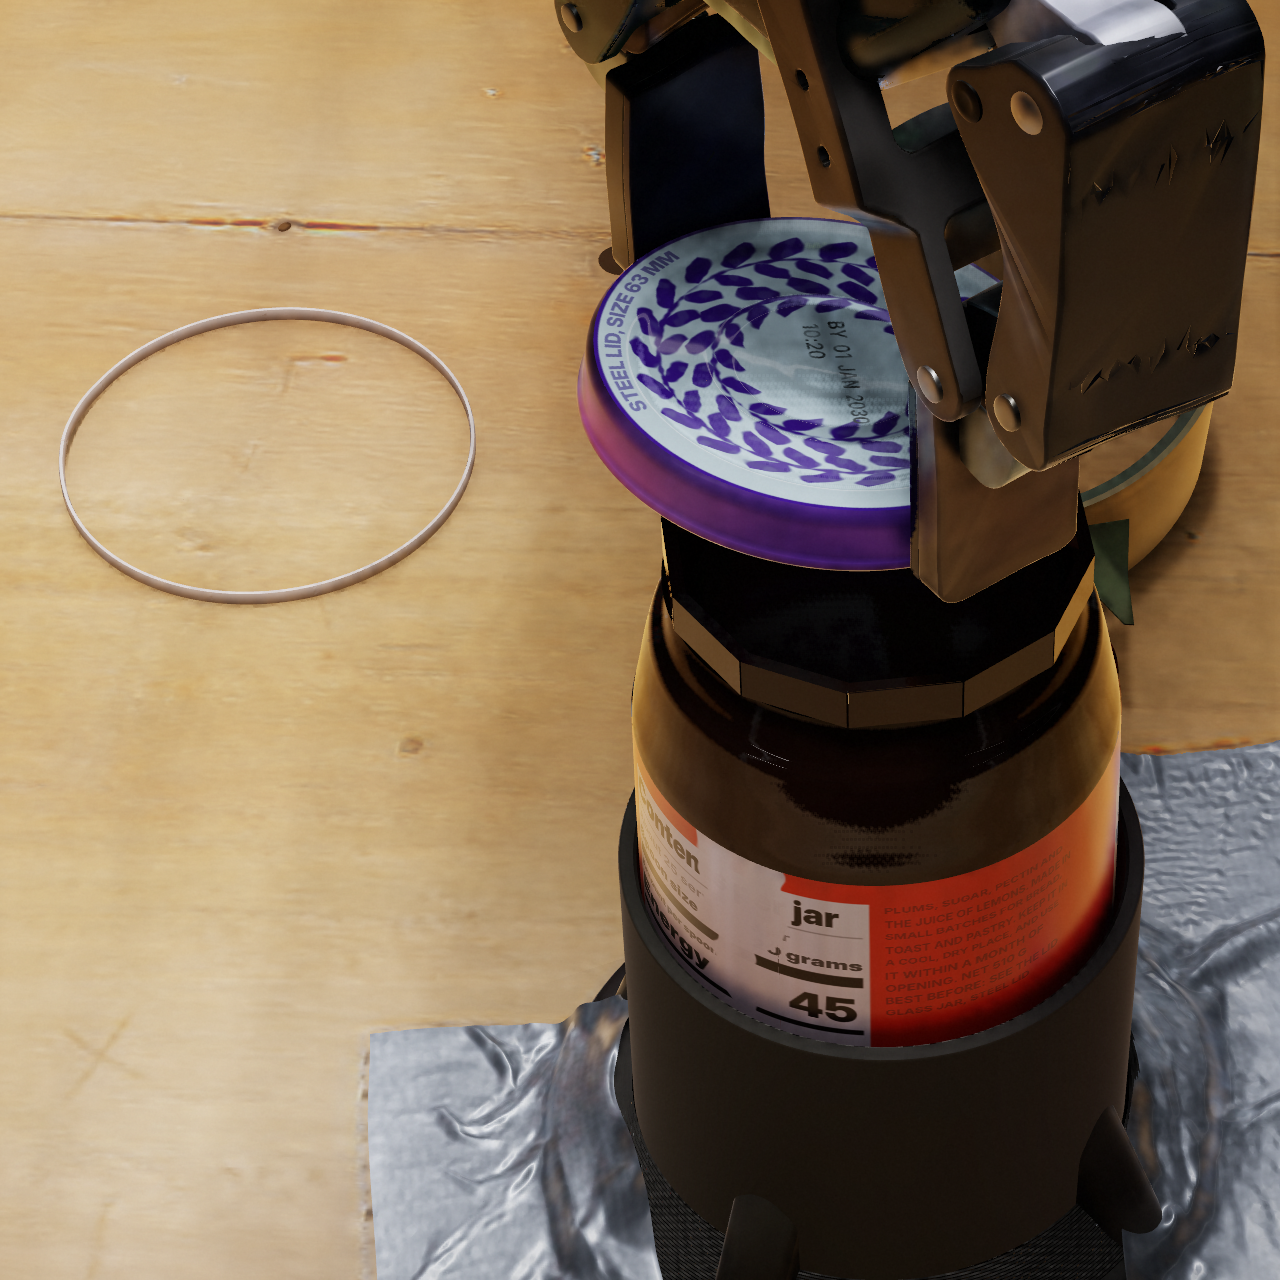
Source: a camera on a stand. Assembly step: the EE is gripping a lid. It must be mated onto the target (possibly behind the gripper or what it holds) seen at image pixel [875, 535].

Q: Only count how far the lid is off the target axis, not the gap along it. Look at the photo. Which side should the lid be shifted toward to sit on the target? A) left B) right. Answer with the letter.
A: B
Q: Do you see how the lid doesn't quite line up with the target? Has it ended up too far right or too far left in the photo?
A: It's ended up too far left.
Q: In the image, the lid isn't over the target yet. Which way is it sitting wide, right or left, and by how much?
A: Left, 7.2 mm
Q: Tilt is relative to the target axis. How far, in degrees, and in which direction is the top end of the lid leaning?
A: 8° to the right
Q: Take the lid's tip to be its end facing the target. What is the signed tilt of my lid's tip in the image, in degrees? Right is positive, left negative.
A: -8°
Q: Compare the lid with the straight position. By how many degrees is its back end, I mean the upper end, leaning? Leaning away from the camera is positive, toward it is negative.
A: +5°
